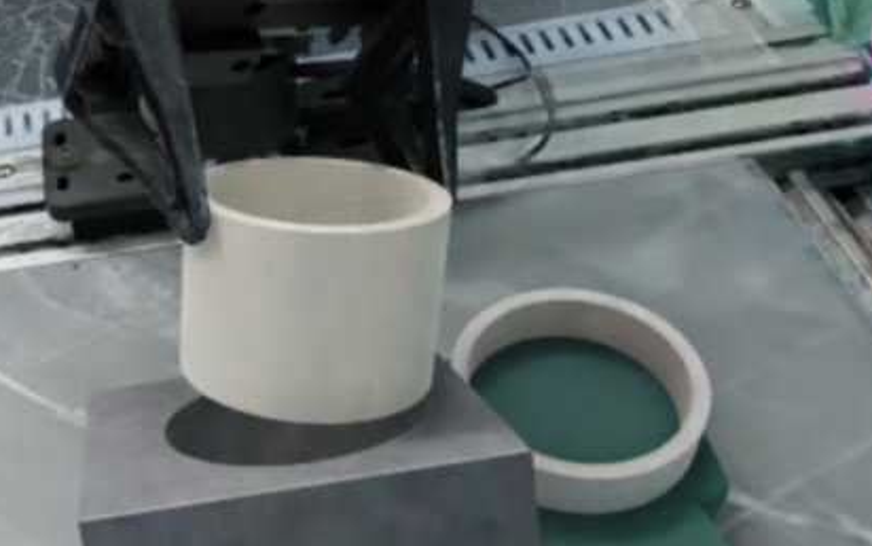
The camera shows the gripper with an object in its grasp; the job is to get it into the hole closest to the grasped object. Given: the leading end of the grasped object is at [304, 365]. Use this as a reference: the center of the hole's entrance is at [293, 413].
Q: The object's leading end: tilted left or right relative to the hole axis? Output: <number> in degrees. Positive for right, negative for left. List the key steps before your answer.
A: Leading end at [304, 365]
50 mm back along its center line: [314, 217]
If it were straight, that would be at [283, 214]
The difference has a component of 29.7 px right
At about 3.26 px/mm, that's 29.7 / 3.26 = 9.1 mm
Its rear end leans asin(9.1 / 50) = 10° that way, so its leading end points left
=> -10
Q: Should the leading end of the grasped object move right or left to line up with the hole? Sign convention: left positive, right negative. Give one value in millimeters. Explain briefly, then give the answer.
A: Leading end at [304, 365], hole at [293, 413]
Gap along the axis ≈ 12.1 mm
Pushed straight in, it lands at [309, 400]
Its miss has a component of 17.3 px right
Scale that way ≈ 3.14 px/mm
Offset = 17.3 / 3.14 = 5.5 mm
=> +5.5
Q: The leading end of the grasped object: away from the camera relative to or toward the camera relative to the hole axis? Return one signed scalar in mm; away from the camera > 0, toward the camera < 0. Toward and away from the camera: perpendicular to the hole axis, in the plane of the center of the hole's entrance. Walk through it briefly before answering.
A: Leading end at [304, 365], hole at [293, 413]
Gap along the axis ≈ 12.1 mm
Pushed straight in, it lands at [309, 400]
Its miss has a component of 11.1 px away from the camera
Scale that way ≈ 1.06 px/mm
Offset = 11.1 / 1.06 = 10.5 mm
=> +10.5
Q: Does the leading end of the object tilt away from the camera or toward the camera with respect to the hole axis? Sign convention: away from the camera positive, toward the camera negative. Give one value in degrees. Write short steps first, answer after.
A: If it were straight, the object would be seen about 72° from end-on
It's seen about 65° from end-on
Its rear end leans 72 - 65 = 7° toward the camera, so its leading end points away from the camera
=> +7
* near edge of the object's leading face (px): [310, 423]
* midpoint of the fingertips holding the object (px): [324, 225]
